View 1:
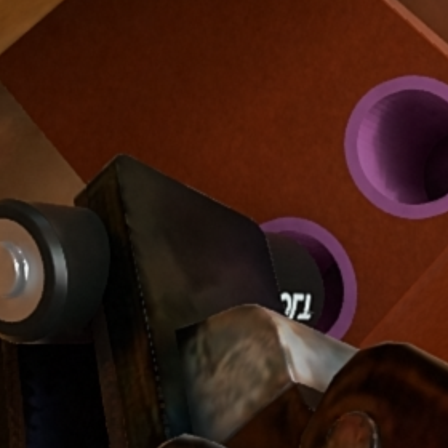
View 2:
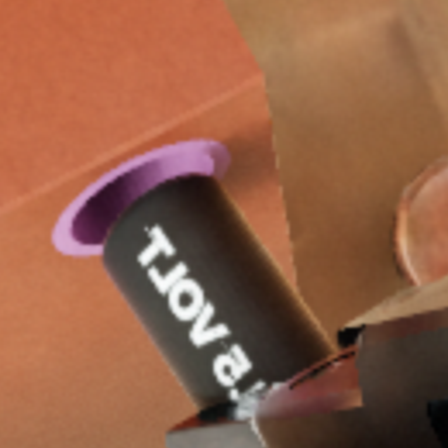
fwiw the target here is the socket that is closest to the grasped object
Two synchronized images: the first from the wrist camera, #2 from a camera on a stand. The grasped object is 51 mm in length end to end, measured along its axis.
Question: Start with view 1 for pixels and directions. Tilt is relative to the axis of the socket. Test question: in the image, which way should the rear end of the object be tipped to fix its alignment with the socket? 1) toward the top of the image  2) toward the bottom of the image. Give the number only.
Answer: 1
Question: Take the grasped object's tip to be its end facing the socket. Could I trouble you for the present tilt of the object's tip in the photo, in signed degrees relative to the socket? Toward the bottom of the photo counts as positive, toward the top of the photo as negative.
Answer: -7°
